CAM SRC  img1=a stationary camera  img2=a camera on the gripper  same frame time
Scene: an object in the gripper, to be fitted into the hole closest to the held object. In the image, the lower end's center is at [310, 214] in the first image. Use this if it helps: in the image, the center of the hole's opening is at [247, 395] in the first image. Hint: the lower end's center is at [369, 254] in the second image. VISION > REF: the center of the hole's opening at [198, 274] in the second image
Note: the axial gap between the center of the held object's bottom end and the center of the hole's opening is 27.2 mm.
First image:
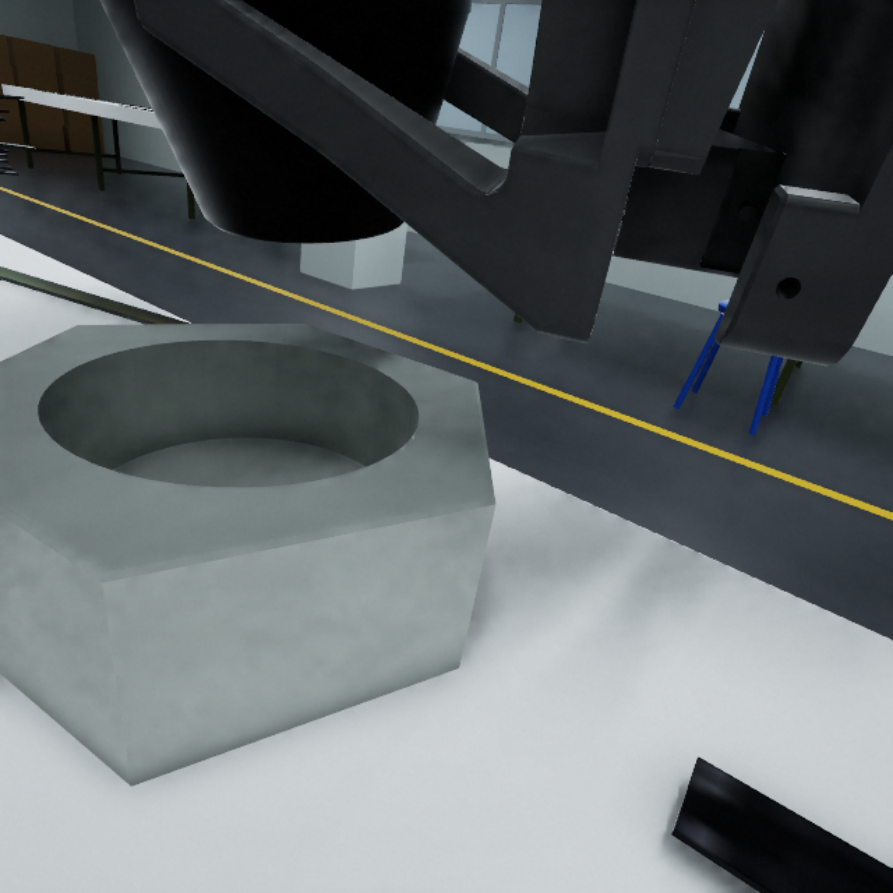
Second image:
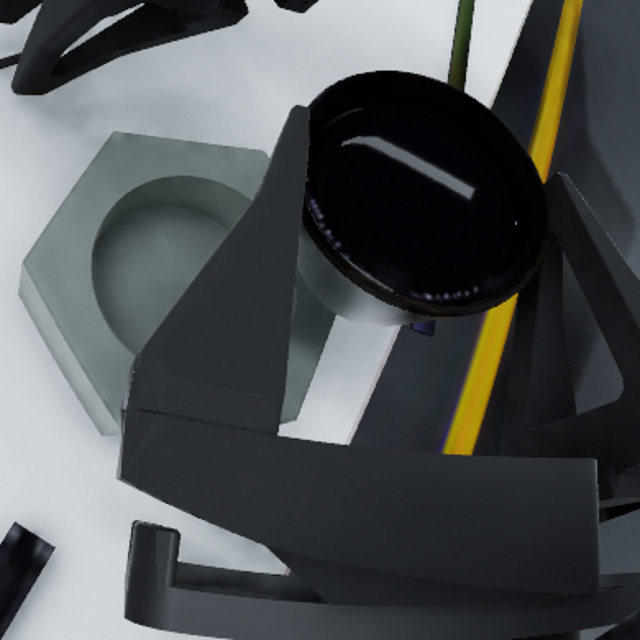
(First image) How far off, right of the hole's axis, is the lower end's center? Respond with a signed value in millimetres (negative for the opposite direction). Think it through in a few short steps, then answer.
Lower end at [310, 214], hole at [247, 395]
Gap along the axis ≈ 27.2 mm
Pushed straight in, it lands at [304, 333]
Its miss has a component of 54.8 px right
Scale that way ≈ 4.94 px/mm
Offset = 54.8 / 4.94 = 11.1 mm
Answer: 11.1
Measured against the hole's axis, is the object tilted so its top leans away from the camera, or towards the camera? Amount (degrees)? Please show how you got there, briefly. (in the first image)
If it were straight, the object would be seen about 83° from end-on
It's seen about 76° from end-on
Its top leans 83 - 76 = 7° towards the camera, so its lower end points away from the camera
Answer: Towards, 7°
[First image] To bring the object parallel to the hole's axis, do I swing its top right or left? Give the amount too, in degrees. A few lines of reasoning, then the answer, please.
Lower end at [310, 214]
30 mm back along its center line: [296, 51]
If it were straight, that would be at [317, 54]
The difference has a component of 21.2 px left
At about 5.37 px/mm, that's 21.2 / 5.37 = 3.9 mm
Its top leans asin(3.9 / 30) = 7° that way, so its lower end points right
Answer: Right, 7°
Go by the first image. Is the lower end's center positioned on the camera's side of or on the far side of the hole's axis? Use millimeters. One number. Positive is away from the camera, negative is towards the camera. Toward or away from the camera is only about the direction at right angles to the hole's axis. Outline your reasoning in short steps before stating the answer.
The first image: lower end at [310, 214], hole at [247, 395]
The second image: lower end at [369, 254], hole at [198, 274]
Let g be the gap along the axis, d the offset away from the first image's camera, and s the offset to the right in the first image
s ≈ 11.1 mm
In the first image it looks 40.3 mm out along the axis: 0.92 g + 0.4 d - 0.02 s = 40.3
In the second image it looks 36.3 mm out along the axis: 0.41 g + 0.77 d - 0.48 s = 36.3
Solving: g = 26.7 mm, d = 39.8 mm
Answer: 39.8
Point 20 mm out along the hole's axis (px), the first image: [247, 283]
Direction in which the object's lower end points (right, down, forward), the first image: [-0.05, 0.81, 0.58]
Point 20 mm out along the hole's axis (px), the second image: [220, 251]
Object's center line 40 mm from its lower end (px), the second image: [429, 180]
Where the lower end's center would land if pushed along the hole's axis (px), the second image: [325, 283]
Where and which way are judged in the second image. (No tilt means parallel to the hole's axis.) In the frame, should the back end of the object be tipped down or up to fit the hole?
down
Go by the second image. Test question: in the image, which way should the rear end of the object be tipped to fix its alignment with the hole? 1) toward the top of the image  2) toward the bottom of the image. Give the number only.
2
